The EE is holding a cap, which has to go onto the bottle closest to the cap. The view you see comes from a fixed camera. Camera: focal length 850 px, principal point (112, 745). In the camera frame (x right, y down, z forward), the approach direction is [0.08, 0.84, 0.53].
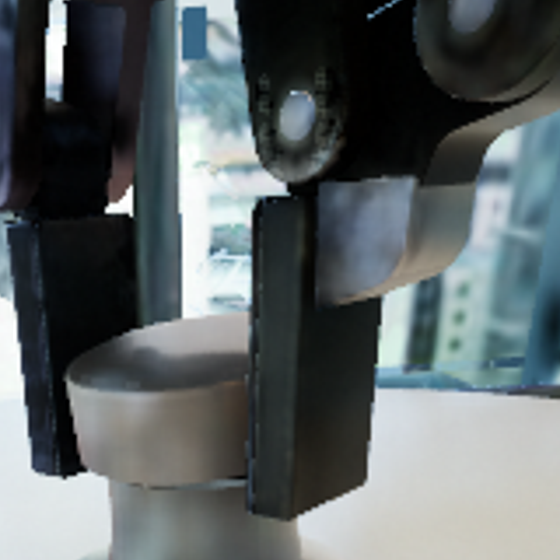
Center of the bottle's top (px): (202, 462)
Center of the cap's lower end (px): (202, 433)
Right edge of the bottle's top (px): (301, 456)
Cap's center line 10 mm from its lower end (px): (196, 367)
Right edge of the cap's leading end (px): (329, 416)
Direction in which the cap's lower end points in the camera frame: [0.16, 0.77, 0.61]
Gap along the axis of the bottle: 4.5 mm
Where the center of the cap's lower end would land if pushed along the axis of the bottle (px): (203, 463)

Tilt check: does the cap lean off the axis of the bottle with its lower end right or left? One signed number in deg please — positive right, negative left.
5

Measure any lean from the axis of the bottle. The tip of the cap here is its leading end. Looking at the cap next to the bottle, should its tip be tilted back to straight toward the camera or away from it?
Its tip should be tilted back toward the camera.

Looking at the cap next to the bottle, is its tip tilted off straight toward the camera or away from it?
Its tip is tilted off away from the camera.
